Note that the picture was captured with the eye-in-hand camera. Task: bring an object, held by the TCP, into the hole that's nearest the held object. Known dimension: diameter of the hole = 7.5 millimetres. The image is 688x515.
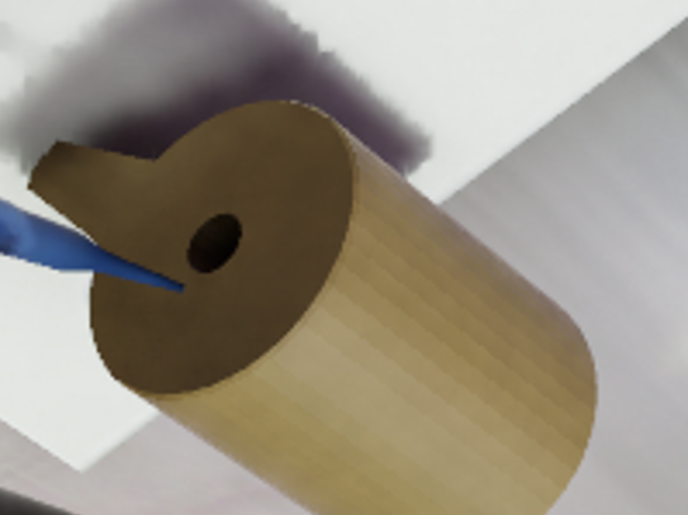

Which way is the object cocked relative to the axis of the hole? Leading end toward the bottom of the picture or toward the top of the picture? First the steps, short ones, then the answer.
Leading end at [181, 288]
20 mm back along its center line: [46, 243]
If it were straight, that would be at [57, 198]
The difference has a component of 42.2 px toward the bottom of the picture
At about 9.56 px/mm, that's 42.2 / 9.56 = 4.4 mm
Its rear end leans asin(4.4 / 20) = 13° that way, so its leading end points toward the top of the picture
=> Up

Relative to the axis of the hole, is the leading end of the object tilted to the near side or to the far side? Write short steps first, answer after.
If it were straight, the object would be seen about 52° from end-on
It's seen about 46° from end-on
Its rear end leans 52 - 46 = 6° to the near side, so its leading end points to the far side
=> Far side

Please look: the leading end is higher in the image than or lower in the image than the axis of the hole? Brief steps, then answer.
Leading end at [181, 288], hole at [214, 243]
Gap along the axis ≈ 2.3 mm
Pushed straight in, it lands at [194, 297]
Its miss has a component of 55.4 px toward the bottom of the picture
Scale that way ≈ 9.06 px/mm
Offset = 55.4 / 9.06 = 6.1 mm
=> Lower

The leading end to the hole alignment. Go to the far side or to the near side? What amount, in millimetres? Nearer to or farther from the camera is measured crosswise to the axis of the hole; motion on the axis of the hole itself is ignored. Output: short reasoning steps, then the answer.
Leading end at [181, 288], hole at [214, 243]
Gap along the axis ≈ 2.3 mm
Pushed straight in, it lands at [194, 297]
Its miss has a component of 17.2 px to the near side
Scale that way ≈ 5.82 px/mm
Offset = 17.2 / 5.82 = 3.0 mm
=> 3.0 mm to the far side

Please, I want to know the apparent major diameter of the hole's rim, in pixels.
67

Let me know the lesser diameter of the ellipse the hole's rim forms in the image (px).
43

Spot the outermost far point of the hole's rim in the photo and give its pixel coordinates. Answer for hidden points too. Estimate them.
[196, 230]

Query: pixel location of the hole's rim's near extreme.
[232, 256]

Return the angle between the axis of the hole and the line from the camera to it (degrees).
52
